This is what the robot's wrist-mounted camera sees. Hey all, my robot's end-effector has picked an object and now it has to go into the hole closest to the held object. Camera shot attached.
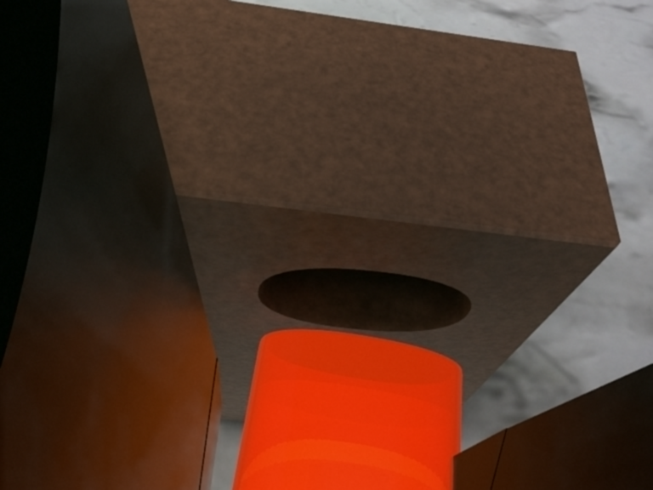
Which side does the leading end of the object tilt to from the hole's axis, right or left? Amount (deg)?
right, 5°
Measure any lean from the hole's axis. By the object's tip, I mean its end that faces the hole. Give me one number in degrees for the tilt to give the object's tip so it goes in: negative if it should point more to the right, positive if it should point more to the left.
+5°
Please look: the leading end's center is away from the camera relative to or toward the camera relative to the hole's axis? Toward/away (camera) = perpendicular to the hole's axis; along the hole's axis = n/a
away
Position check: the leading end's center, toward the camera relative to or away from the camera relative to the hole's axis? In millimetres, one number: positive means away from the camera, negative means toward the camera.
3
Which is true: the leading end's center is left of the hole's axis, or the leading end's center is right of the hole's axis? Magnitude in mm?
0 mm
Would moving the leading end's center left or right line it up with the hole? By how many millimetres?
0 mm
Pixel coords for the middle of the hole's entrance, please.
(364, 302)
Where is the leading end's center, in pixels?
(360, 358)
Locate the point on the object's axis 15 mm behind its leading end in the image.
(347, 478)
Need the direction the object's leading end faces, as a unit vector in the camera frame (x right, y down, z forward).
[0.13, -0.84, 0.53]
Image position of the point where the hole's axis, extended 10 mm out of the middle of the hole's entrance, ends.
(363, 375)
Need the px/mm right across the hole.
7.7
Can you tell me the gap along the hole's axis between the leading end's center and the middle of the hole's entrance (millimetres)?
7 mm
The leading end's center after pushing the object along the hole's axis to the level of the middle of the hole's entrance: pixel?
(361, 313)
